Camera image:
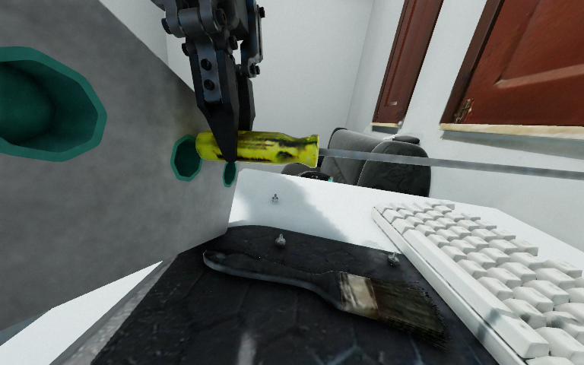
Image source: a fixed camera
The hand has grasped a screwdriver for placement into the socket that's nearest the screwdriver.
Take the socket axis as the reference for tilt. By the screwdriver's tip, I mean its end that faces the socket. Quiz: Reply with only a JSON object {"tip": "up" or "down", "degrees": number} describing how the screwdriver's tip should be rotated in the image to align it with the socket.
{"tip": "up", "degrees": 4}

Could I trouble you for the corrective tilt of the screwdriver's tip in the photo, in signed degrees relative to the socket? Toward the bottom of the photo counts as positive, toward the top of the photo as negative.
-4°

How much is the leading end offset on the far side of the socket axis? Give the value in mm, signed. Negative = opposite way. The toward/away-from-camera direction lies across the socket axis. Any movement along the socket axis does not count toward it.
8.3

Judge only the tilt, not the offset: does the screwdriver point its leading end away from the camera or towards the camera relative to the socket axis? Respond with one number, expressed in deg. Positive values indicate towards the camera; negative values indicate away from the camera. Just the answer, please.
-1
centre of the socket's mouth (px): (188,158)
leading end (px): (201,144)
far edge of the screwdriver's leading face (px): (208,146)
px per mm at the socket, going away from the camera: 1.0
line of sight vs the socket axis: 54°
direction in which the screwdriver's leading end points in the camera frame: [-0.99, -0.09, 0.11]
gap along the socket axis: 2.7 mm
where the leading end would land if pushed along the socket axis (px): (198,144)
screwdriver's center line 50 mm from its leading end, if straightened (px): (267,155)
